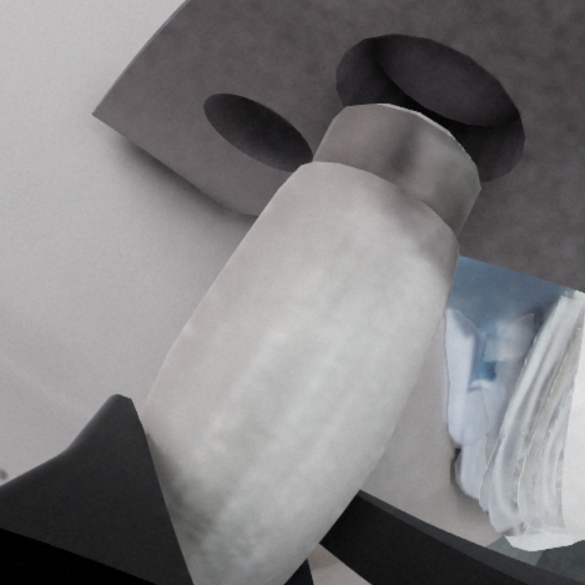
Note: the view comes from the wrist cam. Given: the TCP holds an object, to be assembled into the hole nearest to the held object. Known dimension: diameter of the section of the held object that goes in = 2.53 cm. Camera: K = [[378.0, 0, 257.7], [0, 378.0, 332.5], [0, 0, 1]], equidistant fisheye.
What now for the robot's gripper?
Tilt the object's back end 4° toward the camera, pivoting on its leading end. Shift the object 1.8 mm toward the camera. Then slide it straight in.
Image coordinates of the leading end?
[410, 147]
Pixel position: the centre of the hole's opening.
[426, 117]
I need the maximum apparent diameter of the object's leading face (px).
150 px
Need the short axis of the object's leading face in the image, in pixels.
73 px
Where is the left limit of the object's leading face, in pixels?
[342, 115]
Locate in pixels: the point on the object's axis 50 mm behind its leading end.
[242, 460]
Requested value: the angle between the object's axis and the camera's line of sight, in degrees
60°
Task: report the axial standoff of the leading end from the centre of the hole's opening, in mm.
5.3 mm
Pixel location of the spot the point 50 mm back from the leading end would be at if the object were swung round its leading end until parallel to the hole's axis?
[230, 464]
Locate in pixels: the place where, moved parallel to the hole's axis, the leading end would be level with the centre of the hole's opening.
[422, 123]
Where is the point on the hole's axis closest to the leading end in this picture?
[413, 141]
